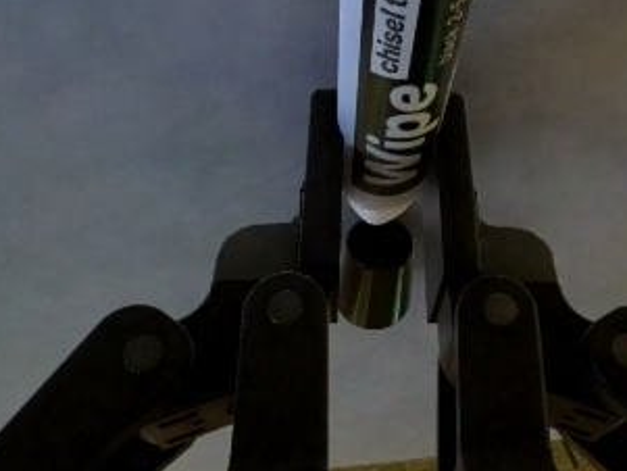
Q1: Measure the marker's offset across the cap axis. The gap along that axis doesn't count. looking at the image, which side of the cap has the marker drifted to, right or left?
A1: left
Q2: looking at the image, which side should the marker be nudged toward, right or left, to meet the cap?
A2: right
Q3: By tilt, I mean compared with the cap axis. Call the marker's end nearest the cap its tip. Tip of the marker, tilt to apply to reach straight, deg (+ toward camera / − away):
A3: 17°
